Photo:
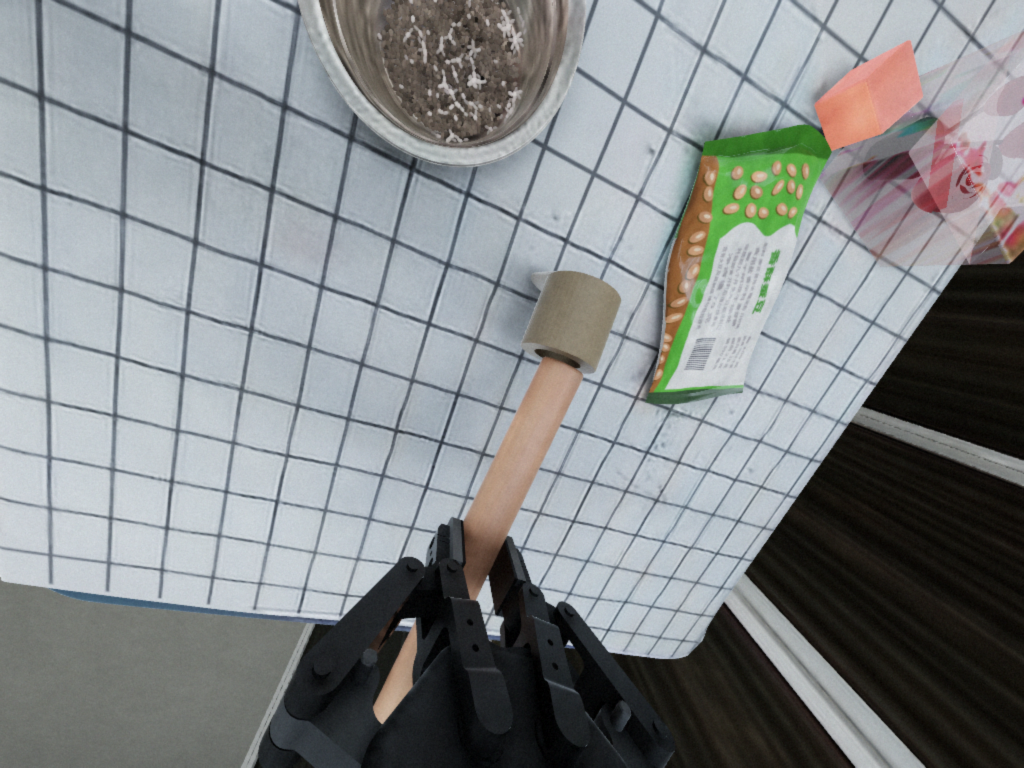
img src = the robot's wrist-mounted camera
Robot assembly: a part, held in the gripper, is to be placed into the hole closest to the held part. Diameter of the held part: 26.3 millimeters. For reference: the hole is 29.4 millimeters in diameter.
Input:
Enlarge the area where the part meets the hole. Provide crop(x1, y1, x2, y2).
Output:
crop(440, 290, 660, 510)
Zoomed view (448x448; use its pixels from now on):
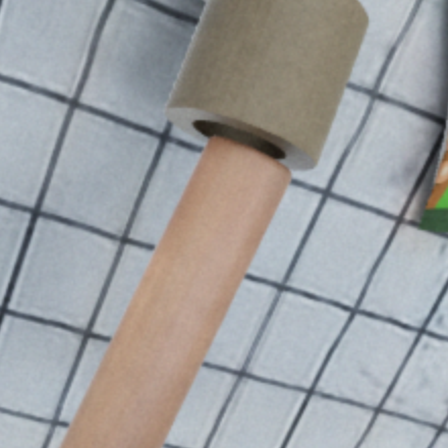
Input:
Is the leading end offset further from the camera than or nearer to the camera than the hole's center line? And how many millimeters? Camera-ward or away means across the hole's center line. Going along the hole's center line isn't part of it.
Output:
Can't tell exactly from this view: probably between 10 mm nearer and 2 mm further. A closer look or another angle would help.
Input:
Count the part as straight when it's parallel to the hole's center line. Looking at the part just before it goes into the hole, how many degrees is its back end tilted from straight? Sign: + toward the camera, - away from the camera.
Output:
-4°
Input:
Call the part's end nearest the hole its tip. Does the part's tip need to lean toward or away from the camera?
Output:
It needs to lean away from the camera.
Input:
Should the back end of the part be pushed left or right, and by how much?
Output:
Right, 5°
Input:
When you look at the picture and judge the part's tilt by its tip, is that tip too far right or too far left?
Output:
The tip is too far right.
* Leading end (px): (252, 153)
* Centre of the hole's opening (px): (238, 140)
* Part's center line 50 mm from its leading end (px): (176, 310)
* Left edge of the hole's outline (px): (191, 123)
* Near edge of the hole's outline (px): (241, 129)
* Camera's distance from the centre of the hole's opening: 19.2 cm
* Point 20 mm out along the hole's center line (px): (214, 203)
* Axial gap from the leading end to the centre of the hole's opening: 3 mm
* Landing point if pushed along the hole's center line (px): (256, 143)
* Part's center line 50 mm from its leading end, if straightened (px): (190, 317)
